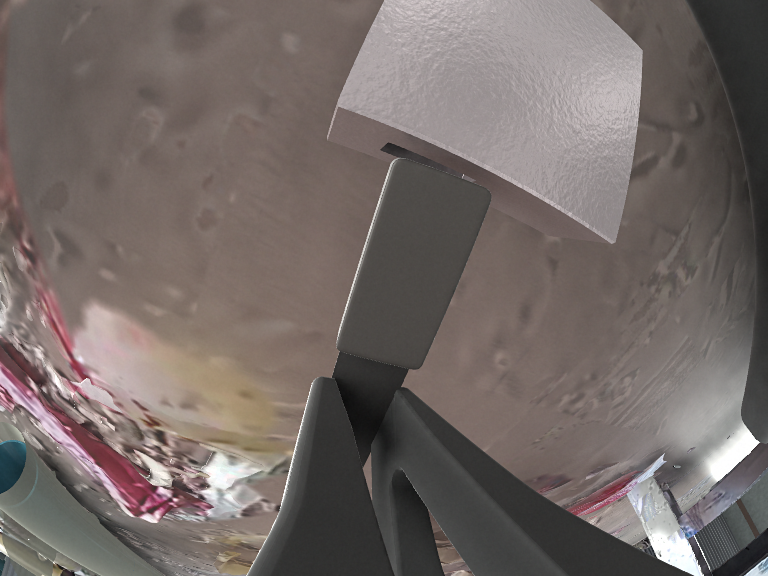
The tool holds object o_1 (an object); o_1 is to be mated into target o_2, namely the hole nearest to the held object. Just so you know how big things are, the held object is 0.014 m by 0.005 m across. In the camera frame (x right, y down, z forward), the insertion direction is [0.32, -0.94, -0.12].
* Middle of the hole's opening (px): (427, 164)
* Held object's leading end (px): (443, 171)
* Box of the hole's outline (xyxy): [379, 142, 477, 184]
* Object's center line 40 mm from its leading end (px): (360, 398)
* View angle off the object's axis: 89 degrees
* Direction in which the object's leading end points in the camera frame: [0.30, -0.88, -0.36]
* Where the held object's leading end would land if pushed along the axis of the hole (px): (448, 157)

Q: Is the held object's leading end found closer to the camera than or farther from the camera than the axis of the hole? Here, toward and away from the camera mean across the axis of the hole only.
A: Closer

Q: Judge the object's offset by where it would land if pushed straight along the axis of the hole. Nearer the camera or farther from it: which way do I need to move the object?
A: Farther from it.

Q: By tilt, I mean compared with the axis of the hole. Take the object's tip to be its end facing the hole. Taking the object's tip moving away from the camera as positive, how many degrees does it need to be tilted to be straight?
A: 15°

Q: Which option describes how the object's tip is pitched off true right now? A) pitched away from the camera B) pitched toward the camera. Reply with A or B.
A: B

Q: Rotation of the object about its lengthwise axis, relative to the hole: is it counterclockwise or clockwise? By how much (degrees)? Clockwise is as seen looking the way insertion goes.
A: Counterclockwise, 8 degrees

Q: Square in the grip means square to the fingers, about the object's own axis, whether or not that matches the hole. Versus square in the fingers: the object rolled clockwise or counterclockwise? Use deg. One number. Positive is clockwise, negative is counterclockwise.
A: -9

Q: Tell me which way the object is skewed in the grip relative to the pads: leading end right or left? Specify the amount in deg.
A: 0 degrees

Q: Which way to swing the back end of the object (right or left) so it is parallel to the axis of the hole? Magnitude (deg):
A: Right, 1 degree

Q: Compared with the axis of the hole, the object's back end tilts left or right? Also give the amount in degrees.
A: Left, 1 degree
